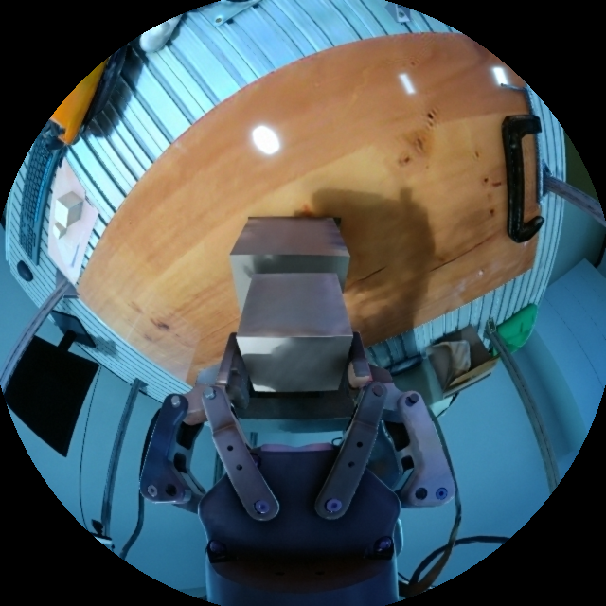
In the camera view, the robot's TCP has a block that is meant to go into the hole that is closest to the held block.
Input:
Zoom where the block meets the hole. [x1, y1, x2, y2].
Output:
[230, 280, 410, 460]
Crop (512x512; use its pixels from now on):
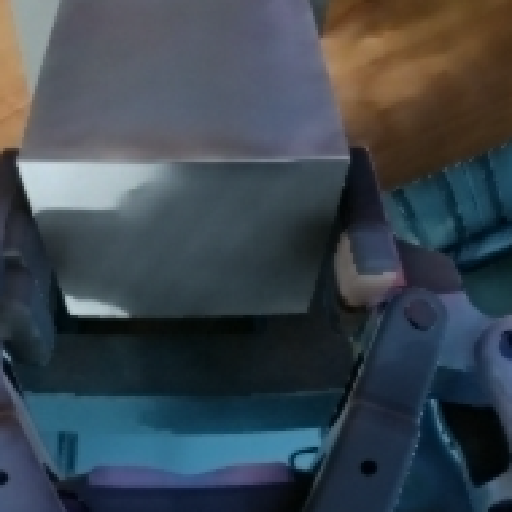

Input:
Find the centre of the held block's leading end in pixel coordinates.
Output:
(187, 221)

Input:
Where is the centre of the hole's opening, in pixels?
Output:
(160, 245)

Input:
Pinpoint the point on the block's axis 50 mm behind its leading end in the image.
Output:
(183, 85)

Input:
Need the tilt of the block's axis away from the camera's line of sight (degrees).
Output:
35.4 degrees

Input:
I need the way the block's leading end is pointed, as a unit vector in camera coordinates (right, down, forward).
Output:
[-0.01, 0.77, 0.64]

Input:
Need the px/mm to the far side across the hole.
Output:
2.7

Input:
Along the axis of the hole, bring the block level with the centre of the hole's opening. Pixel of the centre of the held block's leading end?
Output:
(188, 262)

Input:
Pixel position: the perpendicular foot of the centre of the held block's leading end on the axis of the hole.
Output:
(156, 203)

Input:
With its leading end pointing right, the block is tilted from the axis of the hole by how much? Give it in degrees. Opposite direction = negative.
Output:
0.0

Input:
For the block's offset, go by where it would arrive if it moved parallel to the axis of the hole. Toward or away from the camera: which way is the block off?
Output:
Toward the camera

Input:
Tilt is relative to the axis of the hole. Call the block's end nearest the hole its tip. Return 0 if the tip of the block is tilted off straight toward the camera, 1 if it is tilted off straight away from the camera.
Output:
0

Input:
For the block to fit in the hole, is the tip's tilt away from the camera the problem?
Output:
No
